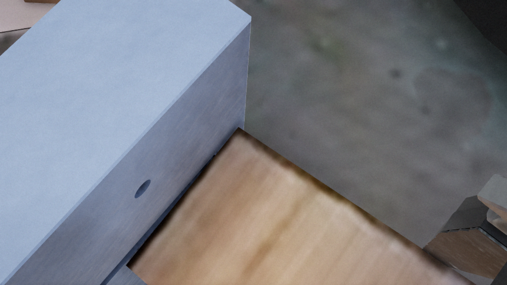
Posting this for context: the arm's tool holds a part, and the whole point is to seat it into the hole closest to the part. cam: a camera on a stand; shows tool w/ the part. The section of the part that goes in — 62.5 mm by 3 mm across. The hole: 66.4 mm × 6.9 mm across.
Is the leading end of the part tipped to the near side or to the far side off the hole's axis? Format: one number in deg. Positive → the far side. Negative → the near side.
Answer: 14
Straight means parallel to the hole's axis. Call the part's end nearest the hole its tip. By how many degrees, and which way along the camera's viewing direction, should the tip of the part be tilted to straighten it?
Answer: 14° toward the camera
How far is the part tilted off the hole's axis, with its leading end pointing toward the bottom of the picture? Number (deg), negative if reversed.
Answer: 0
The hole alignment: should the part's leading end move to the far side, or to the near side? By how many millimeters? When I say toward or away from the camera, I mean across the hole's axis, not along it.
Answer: near side, 0.4 mm
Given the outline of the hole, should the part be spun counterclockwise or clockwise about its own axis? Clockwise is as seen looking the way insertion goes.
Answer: clockwise
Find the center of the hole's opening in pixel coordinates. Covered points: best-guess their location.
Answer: (157, 223)
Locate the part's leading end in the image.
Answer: (184, 195)
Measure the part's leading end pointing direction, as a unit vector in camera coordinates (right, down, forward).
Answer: [-0.75, -0.51, 0.43]
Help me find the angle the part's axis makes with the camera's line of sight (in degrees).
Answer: 62 degrees
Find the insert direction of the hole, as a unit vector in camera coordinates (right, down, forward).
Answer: [-0.78, -0.59, 0.19]
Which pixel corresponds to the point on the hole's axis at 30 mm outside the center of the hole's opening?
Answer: (223, 277)
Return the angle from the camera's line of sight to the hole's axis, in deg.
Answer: 77 degrees
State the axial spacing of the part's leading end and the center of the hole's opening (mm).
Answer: 1.3 mm
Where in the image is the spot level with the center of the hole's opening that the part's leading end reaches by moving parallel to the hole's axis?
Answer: (181, 193)
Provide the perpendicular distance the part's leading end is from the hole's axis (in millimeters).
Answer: 13.4 mm
